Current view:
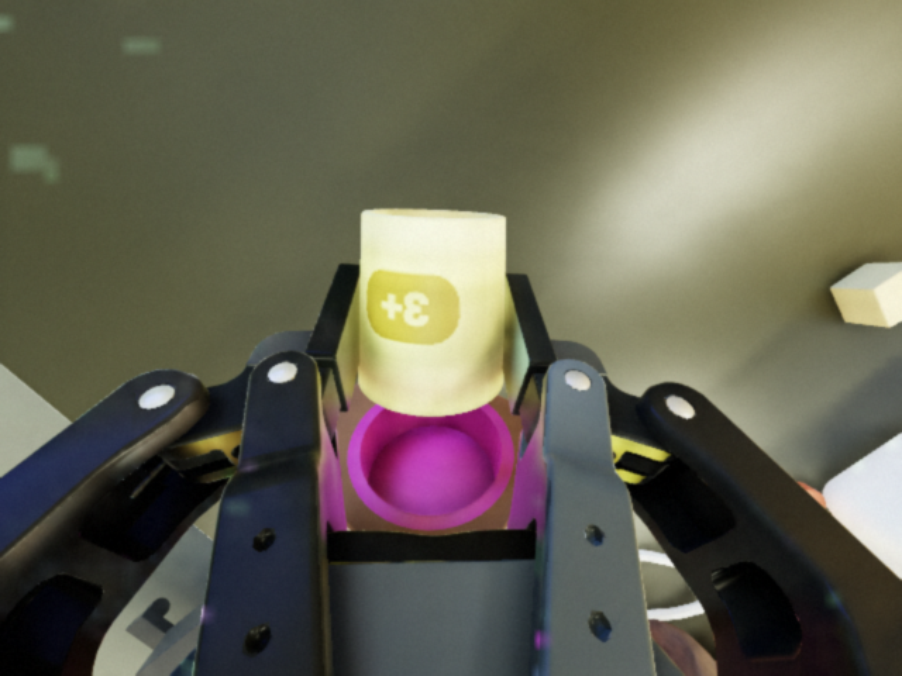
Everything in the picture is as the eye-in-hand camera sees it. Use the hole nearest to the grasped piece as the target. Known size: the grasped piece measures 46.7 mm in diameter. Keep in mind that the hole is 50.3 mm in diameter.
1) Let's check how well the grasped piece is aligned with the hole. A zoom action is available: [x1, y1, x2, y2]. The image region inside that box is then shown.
[230, 180, 700, 650]
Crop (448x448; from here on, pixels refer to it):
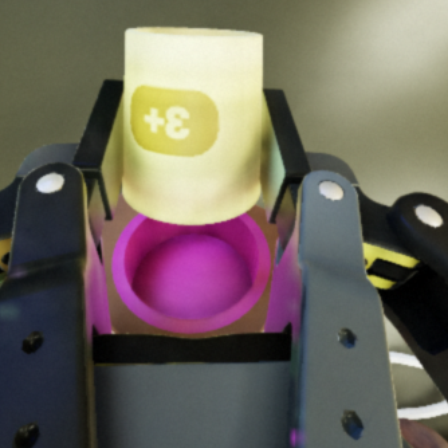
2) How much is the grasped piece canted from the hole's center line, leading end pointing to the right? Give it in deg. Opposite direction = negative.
-1.1
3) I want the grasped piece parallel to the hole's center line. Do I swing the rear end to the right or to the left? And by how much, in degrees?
1.1° left
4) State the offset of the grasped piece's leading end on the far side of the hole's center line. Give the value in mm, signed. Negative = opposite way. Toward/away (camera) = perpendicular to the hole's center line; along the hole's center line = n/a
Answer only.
8
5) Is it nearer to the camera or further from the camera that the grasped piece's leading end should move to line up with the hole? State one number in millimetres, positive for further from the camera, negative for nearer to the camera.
-8
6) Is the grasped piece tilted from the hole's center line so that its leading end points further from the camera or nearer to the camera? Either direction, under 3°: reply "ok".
Nearer
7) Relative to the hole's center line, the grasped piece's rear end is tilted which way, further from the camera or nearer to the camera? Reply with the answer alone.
Further
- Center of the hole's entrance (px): (192, 250)
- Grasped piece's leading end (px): (192, 182)
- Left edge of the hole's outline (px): (124, 252)
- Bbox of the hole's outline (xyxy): [124, 202, 259, 319]
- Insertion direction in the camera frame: [-0.03, 0.80, 0.60]
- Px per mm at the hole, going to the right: 2.6
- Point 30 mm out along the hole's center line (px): (192, 193)
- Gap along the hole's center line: 28 mm
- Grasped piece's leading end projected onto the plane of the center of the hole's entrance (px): (192, 234)
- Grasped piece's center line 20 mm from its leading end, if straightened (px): (192, 134)
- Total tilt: 13.1°
